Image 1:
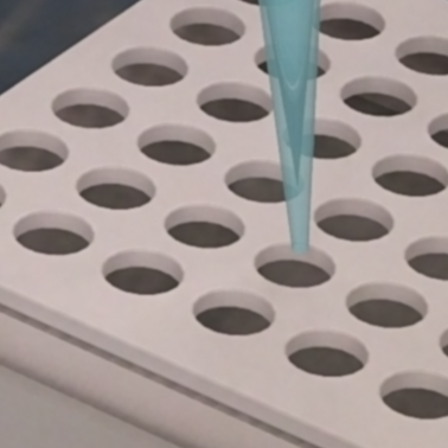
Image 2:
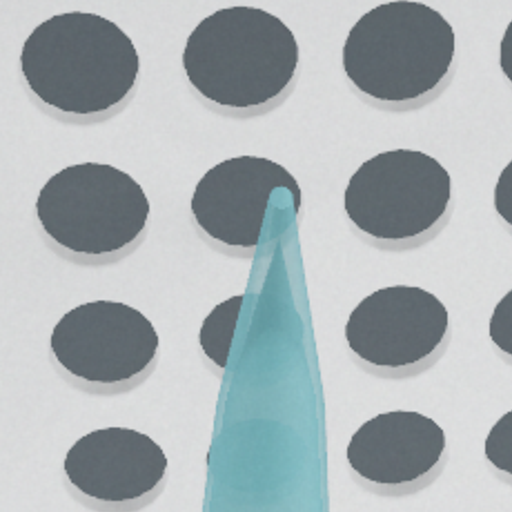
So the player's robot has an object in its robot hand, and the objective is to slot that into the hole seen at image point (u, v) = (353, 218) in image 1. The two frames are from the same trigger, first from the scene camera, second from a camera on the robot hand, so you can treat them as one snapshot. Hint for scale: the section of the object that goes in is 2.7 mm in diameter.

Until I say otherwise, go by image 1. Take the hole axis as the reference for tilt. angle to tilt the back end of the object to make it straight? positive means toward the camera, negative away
-3°

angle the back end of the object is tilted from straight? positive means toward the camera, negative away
+3°

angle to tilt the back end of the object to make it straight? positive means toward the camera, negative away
-3°

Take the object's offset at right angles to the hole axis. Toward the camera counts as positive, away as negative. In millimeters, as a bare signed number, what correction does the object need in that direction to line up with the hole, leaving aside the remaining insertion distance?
-7

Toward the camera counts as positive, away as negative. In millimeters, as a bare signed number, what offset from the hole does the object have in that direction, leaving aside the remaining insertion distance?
7

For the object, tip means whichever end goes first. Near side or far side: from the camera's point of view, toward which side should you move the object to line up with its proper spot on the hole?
Far side

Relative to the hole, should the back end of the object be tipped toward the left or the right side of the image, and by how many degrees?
Toward the right side, 7 degrees

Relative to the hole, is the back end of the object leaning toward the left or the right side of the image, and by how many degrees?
Toward the left side, 7 degrees

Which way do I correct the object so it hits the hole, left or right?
right

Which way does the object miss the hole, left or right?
left

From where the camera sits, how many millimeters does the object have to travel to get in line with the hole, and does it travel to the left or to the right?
5 mm, to the right
